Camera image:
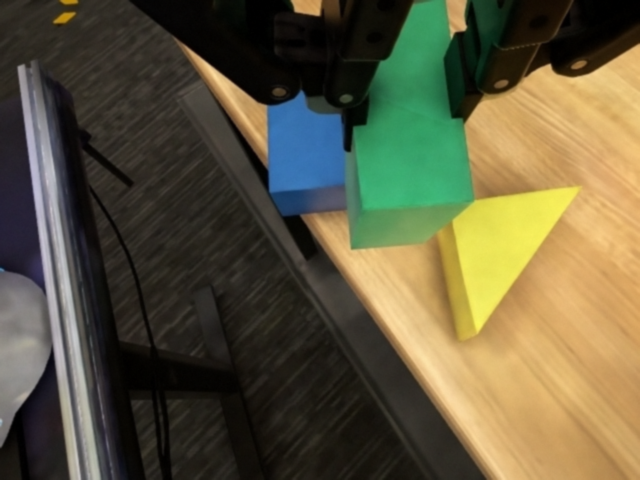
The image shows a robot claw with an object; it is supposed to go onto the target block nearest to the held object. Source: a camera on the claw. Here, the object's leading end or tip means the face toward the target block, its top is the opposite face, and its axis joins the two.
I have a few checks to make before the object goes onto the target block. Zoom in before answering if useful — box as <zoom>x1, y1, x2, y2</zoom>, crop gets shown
<zoom>130, 0, 520, 390</zoom>
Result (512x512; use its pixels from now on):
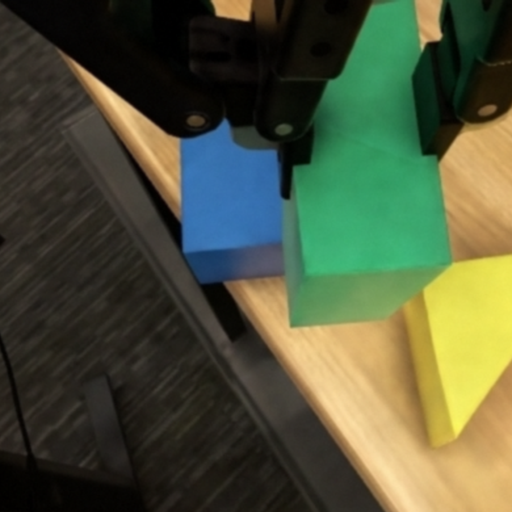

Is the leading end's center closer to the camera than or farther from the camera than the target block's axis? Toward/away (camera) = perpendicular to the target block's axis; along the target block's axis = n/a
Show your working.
Leading end at (319, 141), target block at (256, 175)
Gap along the axis ≈ 36.7 mm
Pushed straight on, it lands at (319, 191)
Its miss has a component of 23.9 px closer to the camera
Scale that way ≈ 1.81 px/mm
Offset = 23.9 / 1.81 = 13.2 mm
Answer: Closer

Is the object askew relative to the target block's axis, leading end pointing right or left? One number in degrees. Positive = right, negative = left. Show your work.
Leading end at (319, 141)
30 mm back along its center line: (327, 98)
If it were straight, that would be at (318, 88)
The difference has a component of 7.2 px right
At about 2.88 px/mm, that's 7.2 / 2.88 = 2.5 mm
Its top leans asin(2.5 / 30) = 5° that way, so its leading end points left
Answer: -5

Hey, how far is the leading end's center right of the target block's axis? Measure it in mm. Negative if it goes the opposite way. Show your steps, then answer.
Leading end at (319, 141), target block at (256, 175)
Gap along the axis ≈ 36.7 mm
Pushed straight on, it lands at (319, 191)
Its miss has a component of 60.7 px right
Scale that way ≈ 2.12 px/mm
Offset = 60.7 / 2.12 = 28.6 mm
Answer: 28.6

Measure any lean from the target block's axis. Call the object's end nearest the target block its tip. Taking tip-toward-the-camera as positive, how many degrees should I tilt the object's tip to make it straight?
9 degrees

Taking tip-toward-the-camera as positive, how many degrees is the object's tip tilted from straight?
-9 degrees

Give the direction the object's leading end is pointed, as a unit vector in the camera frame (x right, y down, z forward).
[0.03, 0.19, 0.98]

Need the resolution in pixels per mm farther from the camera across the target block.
1.8
